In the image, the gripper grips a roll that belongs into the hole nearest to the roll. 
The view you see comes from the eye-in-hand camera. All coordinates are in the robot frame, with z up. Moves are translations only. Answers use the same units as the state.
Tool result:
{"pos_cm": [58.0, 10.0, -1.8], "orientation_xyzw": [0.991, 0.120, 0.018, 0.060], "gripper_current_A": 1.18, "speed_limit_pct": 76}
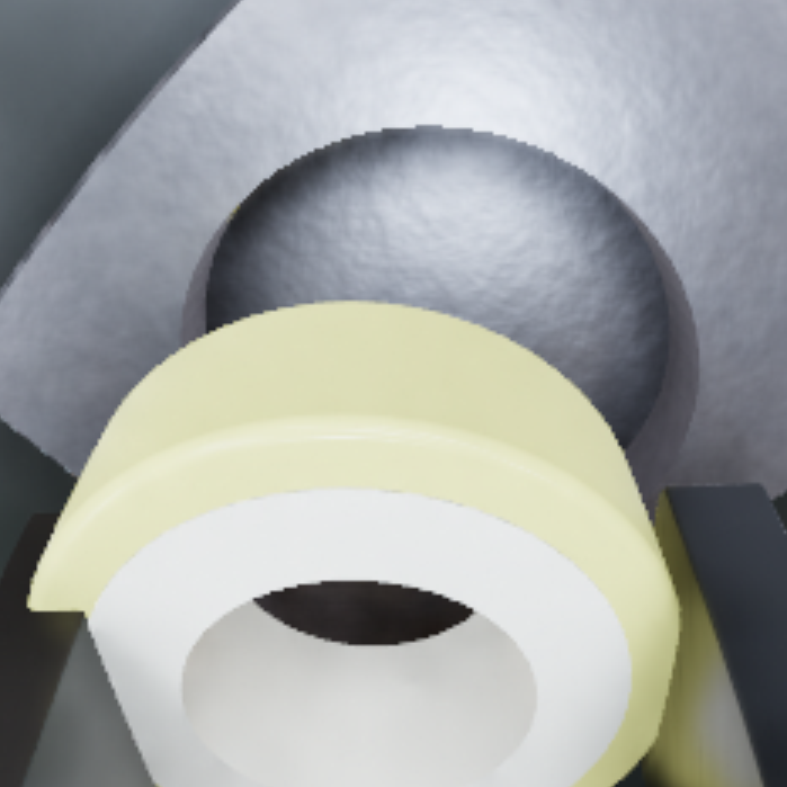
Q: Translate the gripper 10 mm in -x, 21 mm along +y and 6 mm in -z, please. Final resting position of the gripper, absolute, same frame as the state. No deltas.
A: [57.0, 12.1, -2.4]
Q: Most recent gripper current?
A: 1.18 A
